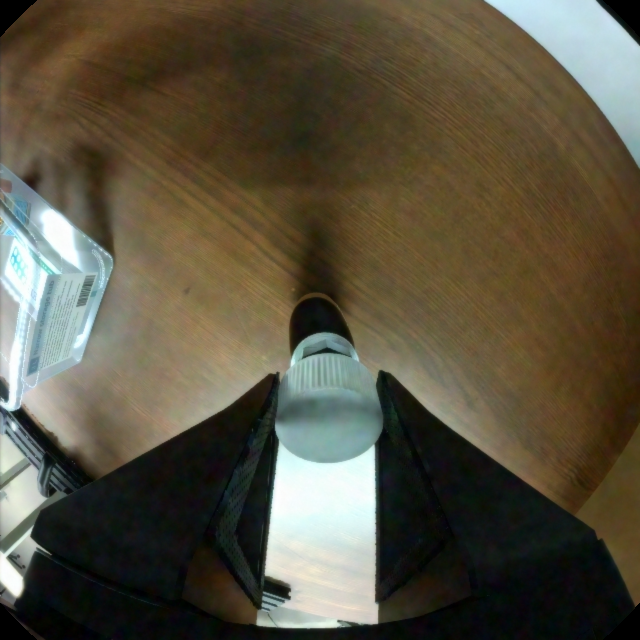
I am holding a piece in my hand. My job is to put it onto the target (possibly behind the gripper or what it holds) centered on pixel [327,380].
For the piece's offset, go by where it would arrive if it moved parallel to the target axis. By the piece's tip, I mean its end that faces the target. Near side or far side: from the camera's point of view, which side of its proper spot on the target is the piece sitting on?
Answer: Near side
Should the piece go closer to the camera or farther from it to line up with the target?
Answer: Farther
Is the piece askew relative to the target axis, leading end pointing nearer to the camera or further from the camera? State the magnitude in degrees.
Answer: nearer, 14 degrees
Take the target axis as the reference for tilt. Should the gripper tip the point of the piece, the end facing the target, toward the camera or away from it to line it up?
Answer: Away from it
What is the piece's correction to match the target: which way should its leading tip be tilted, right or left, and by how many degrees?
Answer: Left, 2 degrees
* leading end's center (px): (327, 394)
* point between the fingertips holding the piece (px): (327, 393)
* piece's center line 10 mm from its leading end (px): (328, 416)
